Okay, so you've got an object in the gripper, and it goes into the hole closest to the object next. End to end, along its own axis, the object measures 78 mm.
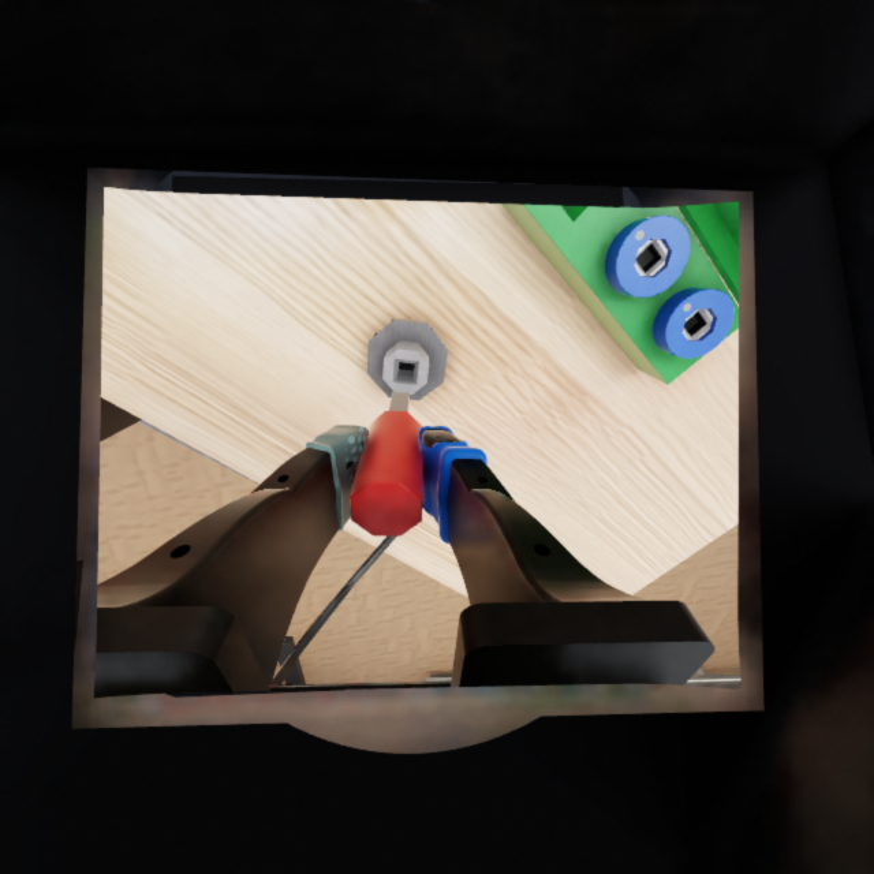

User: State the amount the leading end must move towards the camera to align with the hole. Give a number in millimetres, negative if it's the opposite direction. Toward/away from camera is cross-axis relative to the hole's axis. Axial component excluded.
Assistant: +3.3
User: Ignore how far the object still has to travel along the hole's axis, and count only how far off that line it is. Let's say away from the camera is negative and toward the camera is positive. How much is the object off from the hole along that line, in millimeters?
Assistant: -3.3 mm
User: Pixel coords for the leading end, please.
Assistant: (400, 398)
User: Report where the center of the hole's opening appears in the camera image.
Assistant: (405, 372)
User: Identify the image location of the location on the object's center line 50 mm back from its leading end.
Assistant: (393, 455)
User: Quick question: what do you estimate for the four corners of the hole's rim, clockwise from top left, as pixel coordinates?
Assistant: (395, 359), (418, 362), (415, 384), (393, 381)
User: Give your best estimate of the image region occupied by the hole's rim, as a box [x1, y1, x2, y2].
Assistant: [393, 359, 418, 384]
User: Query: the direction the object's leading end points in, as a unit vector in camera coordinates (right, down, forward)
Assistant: [-0.04, -0.48, 0.88]
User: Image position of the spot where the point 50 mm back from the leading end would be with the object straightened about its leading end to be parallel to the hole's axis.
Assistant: (392, 452)
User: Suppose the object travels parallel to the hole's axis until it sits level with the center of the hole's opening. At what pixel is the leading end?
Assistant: (404, 378)
